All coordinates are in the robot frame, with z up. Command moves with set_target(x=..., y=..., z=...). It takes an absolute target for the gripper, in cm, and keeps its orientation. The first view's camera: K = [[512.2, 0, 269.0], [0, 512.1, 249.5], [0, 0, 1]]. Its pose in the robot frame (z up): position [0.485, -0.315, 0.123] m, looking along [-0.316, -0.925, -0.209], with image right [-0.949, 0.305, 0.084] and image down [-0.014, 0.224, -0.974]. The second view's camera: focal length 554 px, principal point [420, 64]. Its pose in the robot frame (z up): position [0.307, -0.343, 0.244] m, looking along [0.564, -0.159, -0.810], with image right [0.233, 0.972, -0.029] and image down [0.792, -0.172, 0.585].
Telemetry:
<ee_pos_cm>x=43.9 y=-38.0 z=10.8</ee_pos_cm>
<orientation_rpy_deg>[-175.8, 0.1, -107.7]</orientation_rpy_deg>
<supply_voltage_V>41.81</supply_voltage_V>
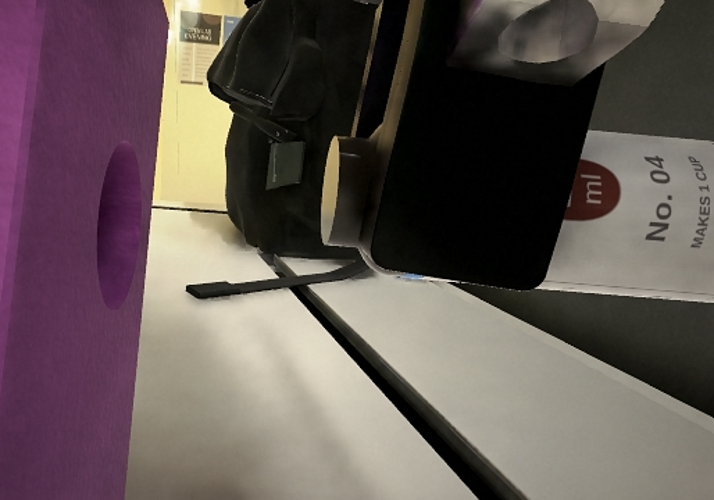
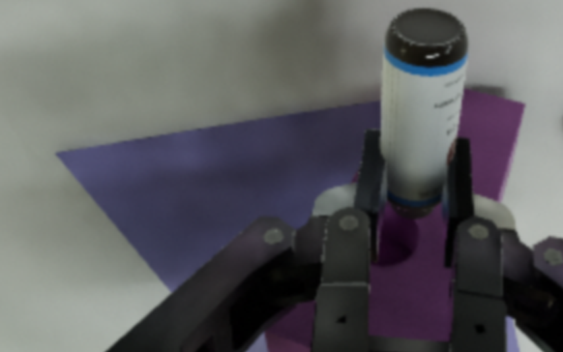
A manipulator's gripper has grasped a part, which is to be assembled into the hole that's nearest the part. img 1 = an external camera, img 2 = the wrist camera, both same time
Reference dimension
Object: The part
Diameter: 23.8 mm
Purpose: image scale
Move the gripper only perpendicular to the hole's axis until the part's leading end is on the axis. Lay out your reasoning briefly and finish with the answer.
Now at x=43.9 y=-38.0 z=10.8
Move by x=-0.3 y=-1.0 z=-1.0
x: 43.9 - 0.3 = 43.6
y: -38.0 - 1.0 = -39.0
z: 10.8 - 1.0 = 9.8
Answer: set_target(x=43.6, y=-39.0, z=9.8)
